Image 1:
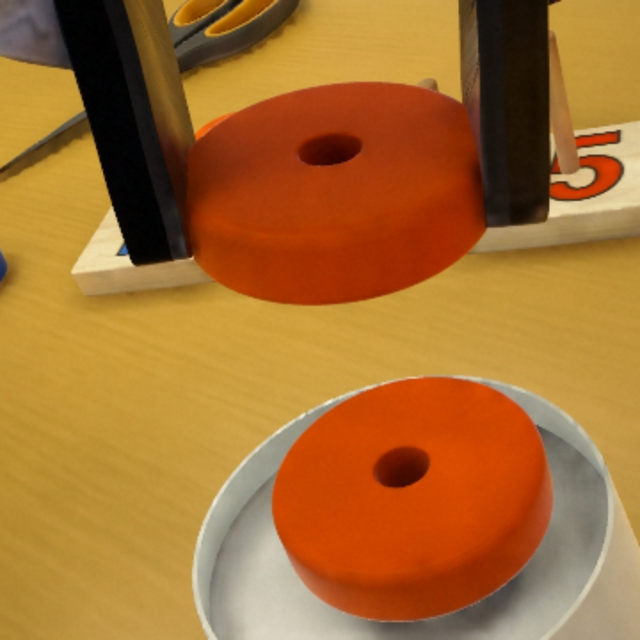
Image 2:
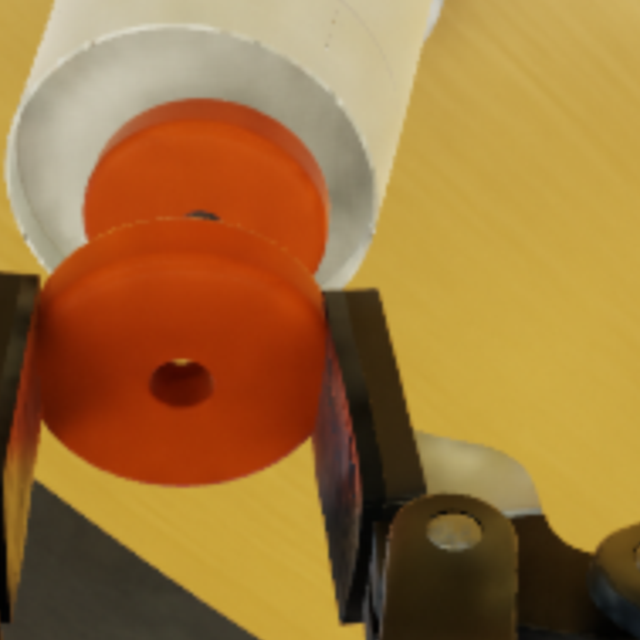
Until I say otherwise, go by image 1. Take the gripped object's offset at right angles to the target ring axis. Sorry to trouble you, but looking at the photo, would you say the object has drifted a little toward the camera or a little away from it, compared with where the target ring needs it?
away
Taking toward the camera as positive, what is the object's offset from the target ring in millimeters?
-7 mm
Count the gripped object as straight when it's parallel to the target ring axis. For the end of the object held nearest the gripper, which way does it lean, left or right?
right
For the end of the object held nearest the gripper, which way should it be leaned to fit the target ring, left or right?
left
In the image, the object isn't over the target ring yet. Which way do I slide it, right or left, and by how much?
Left, 3 mm
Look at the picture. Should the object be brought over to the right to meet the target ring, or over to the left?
left
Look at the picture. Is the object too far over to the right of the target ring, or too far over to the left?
right
